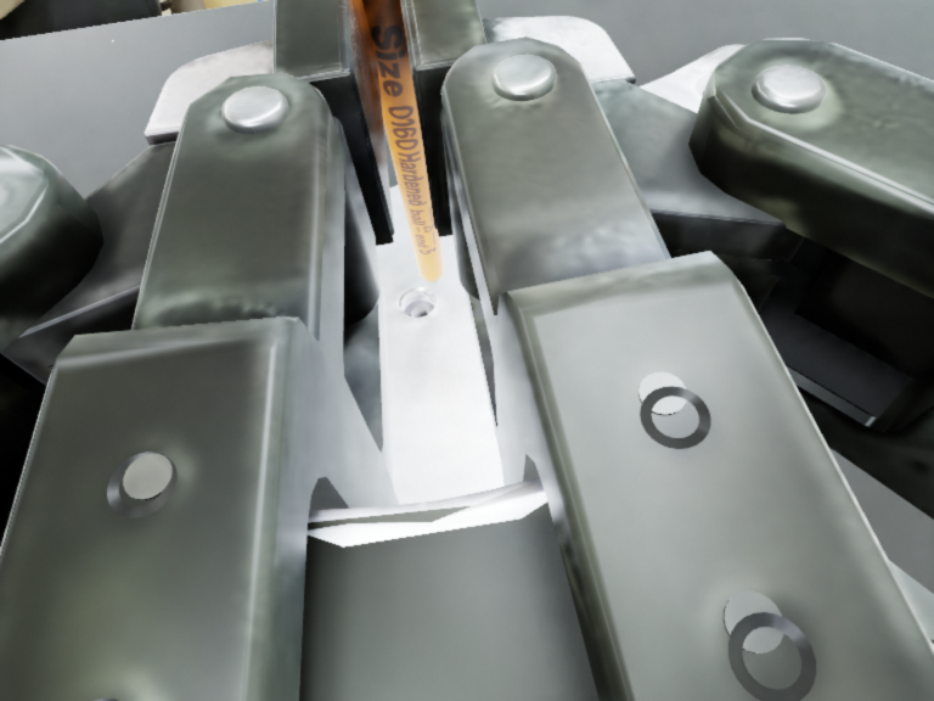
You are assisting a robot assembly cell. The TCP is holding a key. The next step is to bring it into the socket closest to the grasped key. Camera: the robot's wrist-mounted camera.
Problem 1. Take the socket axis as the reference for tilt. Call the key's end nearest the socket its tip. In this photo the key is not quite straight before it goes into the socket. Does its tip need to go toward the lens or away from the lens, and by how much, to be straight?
Toward the lens, 21°
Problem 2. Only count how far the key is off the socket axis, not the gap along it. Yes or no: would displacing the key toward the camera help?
No
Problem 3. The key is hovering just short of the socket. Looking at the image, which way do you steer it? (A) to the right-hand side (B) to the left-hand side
B
